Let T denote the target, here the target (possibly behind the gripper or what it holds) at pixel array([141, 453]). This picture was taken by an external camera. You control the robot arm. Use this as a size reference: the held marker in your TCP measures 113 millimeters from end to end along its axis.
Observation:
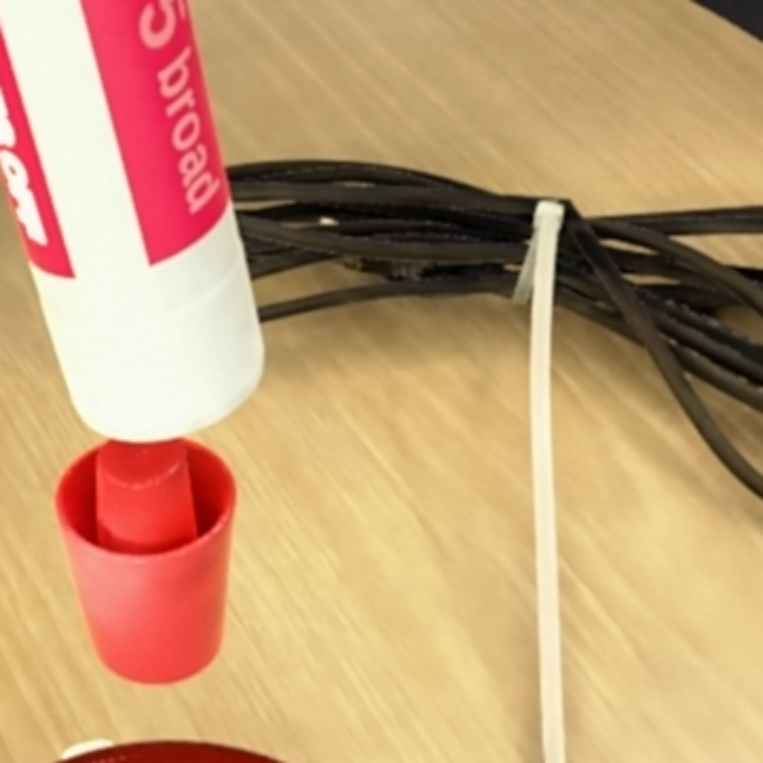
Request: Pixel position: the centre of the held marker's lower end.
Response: (169, 382)
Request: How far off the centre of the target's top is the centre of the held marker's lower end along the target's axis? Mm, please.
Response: 10.1 mm
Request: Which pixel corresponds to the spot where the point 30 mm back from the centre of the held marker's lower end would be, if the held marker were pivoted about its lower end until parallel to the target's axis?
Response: (154, 85)
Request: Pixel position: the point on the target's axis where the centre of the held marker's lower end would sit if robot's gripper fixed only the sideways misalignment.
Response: (135, 375)
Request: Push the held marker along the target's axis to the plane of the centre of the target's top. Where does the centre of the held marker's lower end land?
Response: (173, 460)
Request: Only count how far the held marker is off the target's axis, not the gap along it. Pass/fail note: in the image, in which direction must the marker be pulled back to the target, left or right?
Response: Left
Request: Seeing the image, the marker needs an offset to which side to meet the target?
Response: The left
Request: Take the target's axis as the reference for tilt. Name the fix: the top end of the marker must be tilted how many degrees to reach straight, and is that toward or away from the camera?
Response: 5.2 degrees toward the camera
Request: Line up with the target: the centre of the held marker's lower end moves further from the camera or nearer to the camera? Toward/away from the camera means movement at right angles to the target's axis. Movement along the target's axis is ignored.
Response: further
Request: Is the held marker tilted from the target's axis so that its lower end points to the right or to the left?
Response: right
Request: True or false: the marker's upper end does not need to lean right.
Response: false
